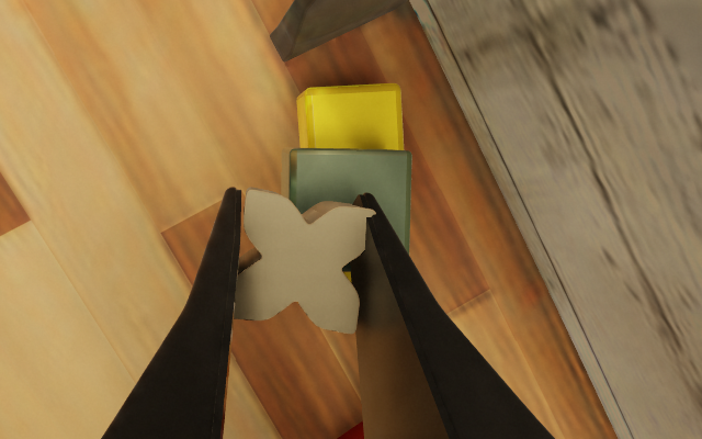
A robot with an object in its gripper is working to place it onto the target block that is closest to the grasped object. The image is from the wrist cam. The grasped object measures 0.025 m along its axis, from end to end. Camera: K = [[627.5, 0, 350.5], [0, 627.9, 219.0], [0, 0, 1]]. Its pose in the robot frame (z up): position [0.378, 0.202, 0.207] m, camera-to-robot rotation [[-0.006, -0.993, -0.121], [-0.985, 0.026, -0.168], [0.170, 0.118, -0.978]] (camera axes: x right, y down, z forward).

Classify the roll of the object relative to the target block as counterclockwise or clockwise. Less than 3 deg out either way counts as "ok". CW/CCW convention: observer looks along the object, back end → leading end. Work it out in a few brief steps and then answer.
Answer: Across its leading end, its midline runs from (237, 240) to (346, 256)
Matched to the target block, that would run from (237, 248) to (346, 247)
So it's rolled about 9° clockwise
So: clockwise

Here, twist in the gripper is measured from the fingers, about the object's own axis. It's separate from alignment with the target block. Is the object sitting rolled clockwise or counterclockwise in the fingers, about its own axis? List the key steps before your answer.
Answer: Across its leading end, its midline runs from (237, 240) to (346, 256)
Square in the fingers, that would run from (237, 247) to (346, 249)
So it's rolled about 7° clockwise
So: clockwise

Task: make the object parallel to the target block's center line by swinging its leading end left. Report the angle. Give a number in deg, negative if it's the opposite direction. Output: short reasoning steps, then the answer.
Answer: Leading end at (292, 248)
20 mm back along its center line: (300, 259)
If it were straight, that would be at (300, 264)
The difference has a component of 0.4 px left
At about 5.03 px/mm, that's 0.4 / 5.03 = 0.1 mm
Its back end leans asin(0.1 / 20) = 0° that way
So: 0

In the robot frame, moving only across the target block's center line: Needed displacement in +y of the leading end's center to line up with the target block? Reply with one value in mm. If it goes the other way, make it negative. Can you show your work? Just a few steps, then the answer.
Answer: Move right ≈ 14.6 mm, along [-0.01, -1.00, 0.00]
Move down in the image ≈ -7.7 mm, along [-1.00, 0.01, 0.00]
y: 14.6 × -1.0 + -7.7 × 0.01 = -14.7 mm
So: -14.7

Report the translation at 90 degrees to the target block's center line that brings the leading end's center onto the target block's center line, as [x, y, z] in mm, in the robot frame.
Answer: [7.6, -14.6, 0.0]

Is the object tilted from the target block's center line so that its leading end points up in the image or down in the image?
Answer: down

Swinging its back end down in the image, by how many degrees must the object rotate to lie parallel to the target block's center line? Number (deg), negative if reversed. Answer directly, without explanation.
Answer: 3

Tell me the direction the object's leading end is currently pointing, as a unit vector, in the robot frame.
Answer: [-0.05, 0.00, -1.00]

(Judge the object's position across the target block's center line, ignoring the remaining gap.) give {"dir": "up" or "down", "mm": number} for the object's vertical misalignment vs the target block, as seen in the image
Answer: {"dir": "down", "mm": 7.7}

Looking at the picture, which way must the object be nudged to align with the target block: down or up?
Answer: Up

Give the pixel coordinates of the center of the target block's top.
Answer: (351, 211)

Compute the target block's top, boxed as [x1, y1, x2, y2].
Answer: [289, 148, 414, 274]

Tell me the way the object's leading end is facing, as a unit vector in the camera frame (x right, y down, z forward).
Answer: [-0.17, -0.07, 0.98]

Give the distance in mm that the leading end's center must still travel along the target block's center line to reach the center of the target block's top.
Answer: Hard to tell from nearly end-on: probably 0 to 16 mm. A side view would help.

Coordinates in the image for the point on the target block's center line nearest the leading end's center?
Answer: (355, 214)

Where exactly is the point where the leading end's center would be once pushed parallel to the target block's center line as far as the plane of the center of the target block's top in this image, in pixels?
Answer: (291, 245)
